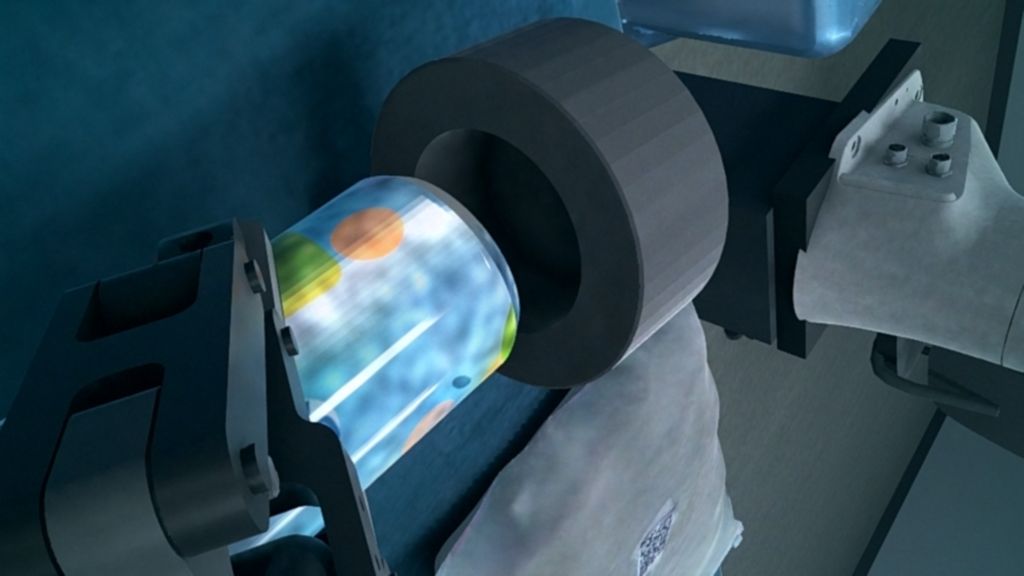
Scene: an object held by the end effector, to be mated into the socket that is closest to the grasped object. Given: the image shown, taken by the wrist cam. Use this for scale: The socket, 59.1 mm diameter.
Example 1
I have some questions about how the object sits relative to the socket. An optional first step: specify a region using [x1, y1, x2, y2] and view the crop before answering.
[230, 0, 790, 560]
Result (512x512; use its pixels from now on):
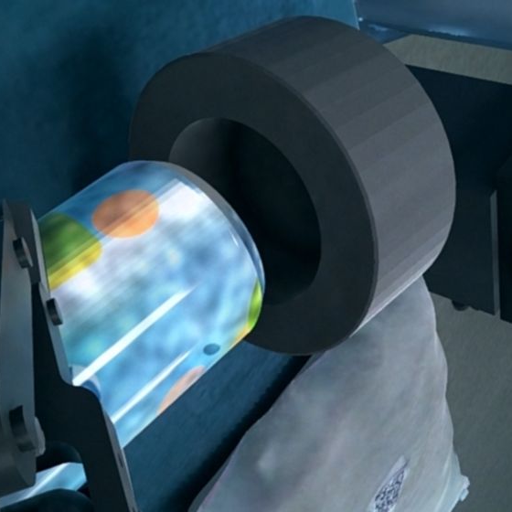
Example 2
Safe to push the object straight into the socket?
No. Tilt the object's back end 6° toward the top of the picture and 7° nearer to the camera, pivoting on its leading end. Shift the object 0.79 cm further from the camera. Then guide it straight in.
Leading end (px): [197, 239]
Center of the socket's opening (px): [239, 215]
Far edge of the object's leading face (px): [161, 259]
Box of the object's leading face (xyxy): [132, 158, 267, 313]
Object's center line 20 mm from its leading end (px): [142, 282]
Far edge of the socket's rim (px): [188, 246]
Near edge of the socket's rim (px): [300, 177]
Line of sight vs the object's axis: 61°
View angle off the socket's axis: 50°
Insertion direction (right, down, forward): [0.64, -0.43, 0.63]
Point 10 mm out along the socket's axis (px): [215, 229]
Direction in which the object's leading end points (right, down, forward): [0.65, -0.56, 0.52]
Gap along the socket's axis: 2.35 cm
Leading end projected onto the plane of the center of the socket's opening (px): [254, 205]
